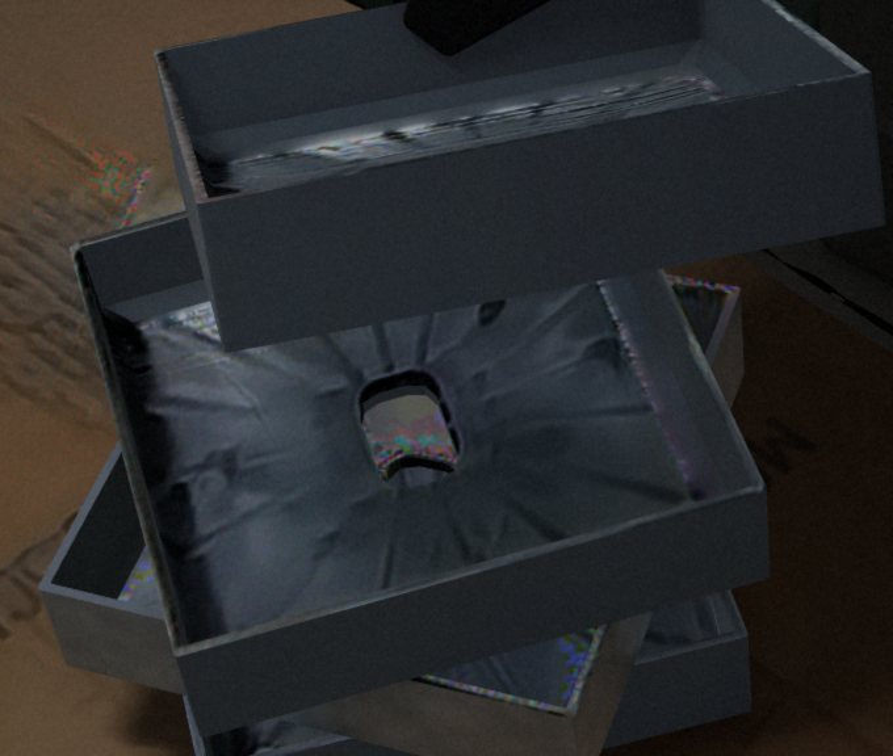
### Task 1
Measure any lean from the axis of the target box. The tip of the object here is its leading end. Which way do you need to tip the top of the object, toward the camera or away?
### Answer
toward
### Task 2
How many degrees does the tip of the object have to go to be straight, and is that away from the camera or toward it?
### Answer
27.1°, away from the camera
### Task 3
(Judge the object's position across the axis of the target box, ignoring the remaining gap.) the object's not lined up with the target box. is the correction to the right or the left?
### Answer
to the left
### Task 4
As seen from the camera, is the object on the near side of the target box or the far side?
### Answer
far
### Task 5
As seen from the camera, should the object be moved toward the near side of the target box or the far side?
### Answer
near
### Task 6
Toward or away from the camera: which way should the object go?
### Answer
Toward the camera
